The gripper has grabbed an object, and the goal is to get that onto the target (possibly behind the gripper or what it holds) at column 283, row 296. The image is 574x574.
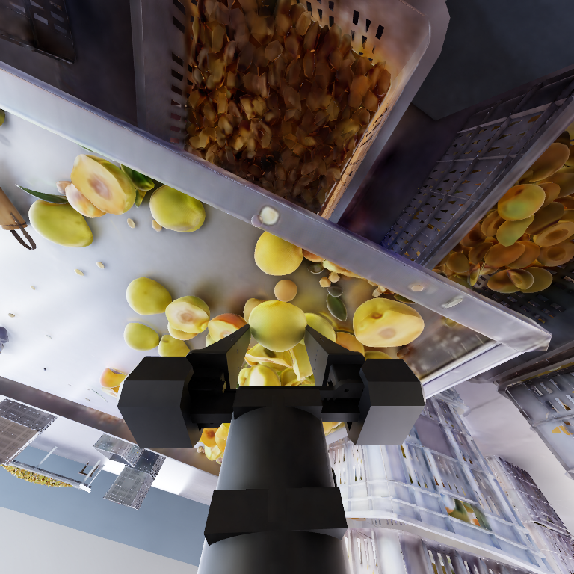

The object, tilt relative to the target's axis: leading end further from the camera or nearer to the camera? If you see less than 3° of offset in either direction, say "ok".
Further
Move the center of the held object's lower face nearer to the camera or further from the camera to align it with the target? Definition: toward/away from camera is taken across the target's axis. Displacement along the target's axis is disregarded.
Nearer
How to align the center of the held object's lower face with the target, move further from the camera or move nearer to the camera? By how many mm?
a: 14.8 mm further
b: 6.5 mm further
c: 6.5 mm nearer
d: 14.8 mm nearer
c
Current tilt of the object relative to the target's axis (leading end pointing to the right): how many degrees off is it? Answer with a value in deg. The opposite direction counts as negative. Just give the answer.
-10
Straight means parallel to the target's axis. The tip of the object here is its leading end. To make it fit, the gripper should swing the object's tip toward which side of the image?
Right
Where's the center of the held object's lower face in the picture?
(277, 322)
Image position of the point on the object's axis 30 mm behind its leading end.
(277, 341)
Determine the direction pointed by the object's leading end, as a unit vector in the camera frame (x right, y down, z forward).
[-0.04, -0.44, 0.90]
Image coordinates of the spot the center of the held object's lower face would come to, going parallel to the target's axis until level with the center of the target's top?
(284, 300)
